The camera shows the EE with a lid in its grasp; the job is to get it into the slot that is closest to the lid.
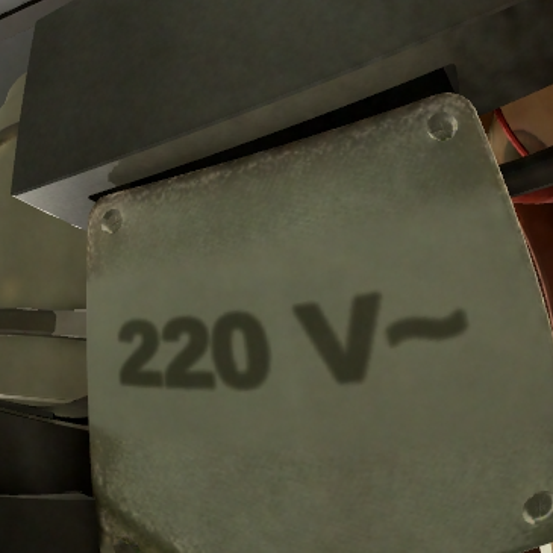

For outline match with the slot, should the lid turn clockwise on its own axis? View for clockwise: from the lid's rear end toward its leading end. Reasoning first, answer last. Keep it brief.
Across its leading end, its midline runs from (112, 207) to (456, 105)
Matched to the slot, that would run from (117, 211) to (455, 99)
So it's rolled about 3° clockwise
Answer: no
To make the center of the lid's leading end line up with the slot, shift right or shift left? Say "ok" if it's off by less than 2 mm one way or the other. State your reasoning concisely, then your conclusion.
Leading end at (272, 164), slot at (268, 158)
Gap along the axis ≈ 2.9 mm
Pushed straight in, it lands at (270, 152)
Its miss has a component of 2.3 px right
Scale that way ≈ 4.86 px/mm
Offset = 2.3 / 4.86 = 0.5 mm
Answer: ok
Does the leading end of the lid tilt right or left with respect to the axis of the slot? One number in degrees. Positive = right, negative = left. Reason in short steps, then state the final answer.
Leading end at (272, 164)
50 mm back along its center line: (311, 420)
If it were straight, that would be at (317, 419)
The difference has a component of 5.3 px left
At about 6.06 px/mm, that's 5.3 / 6.06 = 0.9 mm
Its rear end leans asin(0.9 / 50) = 1° that way, so its leading end points right
Answer: +1
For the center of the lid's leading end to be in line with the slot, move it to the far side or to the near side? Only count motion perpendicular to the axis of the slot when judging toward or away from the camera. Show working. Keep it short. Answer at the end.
Leading end at (272, 164), slot at (268, 158)
Gap along the axis ≈ 2.9 mm
Pushed straight in, it lands at (270, 152)
Its miss has a component of 5.5 px to the near side
Scale that way ≈ 2.29 px/mm
Offset = 5.5 / 2.29 = 2.4 mm
Answer: far side
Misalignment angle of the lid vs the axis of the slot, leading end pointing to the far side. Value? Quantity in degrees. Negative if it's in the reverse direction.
0
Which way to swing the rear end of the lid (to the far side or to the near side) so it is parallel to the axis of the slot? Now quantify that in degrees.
0 degrees
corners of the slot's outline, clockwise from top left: (85, 196), (455, 61), (461, 107), (130, 221)
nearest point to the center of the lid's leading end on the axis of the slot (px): (271, 170)
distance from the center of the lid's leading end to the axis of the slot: 2.4 mm
